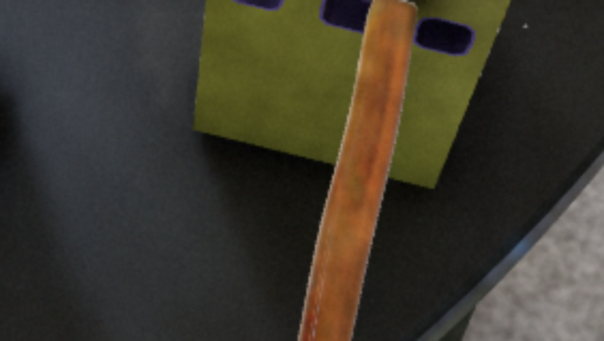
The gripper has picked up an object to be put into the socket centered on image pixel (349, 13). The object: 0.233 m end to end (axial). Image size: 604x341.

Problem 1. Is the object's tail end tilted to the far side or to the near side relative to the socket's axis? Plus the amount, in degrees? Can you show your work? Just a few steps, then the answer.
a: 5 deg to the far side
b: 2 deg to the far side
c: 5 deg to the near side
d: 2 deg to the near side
If it were straight, the object would be seen about 49° from end-on
It's seen about 44° from end-on
Its tail end leans 49 - 44 = 5° to the near side, so its leading end points to the far side
Final answer: c

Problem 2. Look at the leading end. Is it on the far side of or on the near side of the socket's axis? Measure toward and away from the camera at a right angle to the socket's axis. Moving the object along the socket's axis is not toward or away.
Near side

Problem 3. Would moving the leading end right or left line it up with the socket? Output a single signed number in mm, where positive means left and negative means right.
8.2

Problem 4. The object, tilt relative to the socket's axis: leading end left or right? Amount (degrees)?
1 deg left
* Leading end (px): (393, 8)
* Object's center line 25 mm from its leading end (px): (373, 103)
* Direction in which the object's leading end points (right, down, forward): [0.20, -0.86, 0.46]
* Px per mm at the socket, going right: 5.0
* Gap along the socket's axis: 2.5 mm
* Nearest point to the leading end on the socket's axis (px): (347, 23)
